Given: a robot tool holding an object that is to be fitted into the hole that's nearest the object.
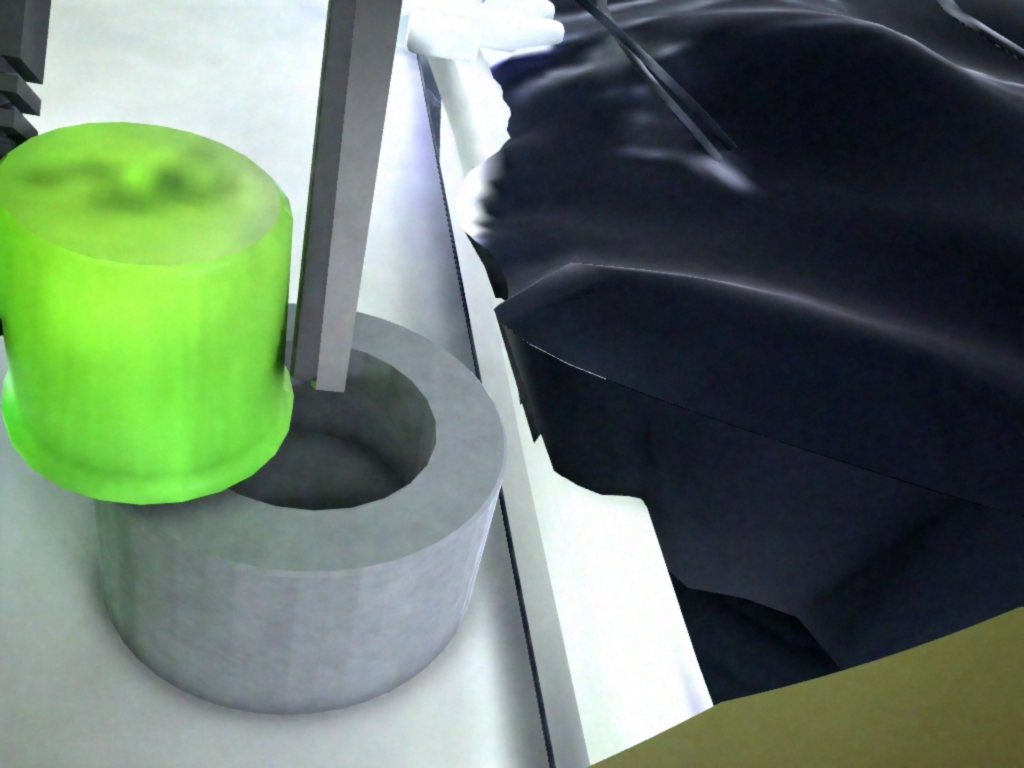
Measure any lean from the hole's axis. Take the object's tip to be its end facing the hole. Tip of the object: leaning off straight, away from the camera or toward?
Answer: Away
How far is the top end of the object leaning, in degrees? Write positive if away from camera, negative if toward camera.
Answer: -4°
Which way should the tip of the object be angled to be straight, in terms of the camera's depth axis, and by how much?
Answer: Toward the camera, 4°
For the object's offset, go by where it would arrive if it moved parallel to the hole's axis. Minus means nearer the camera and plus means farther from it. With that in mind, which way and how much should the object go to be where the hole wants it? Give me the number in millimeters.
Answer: +2.2 mm
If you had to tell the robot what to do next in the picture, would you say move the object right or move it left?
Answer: I'd say move it right.
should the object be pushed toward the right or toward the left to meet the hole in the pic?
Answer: toward the right
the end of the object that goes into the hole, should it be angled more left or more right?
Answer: right
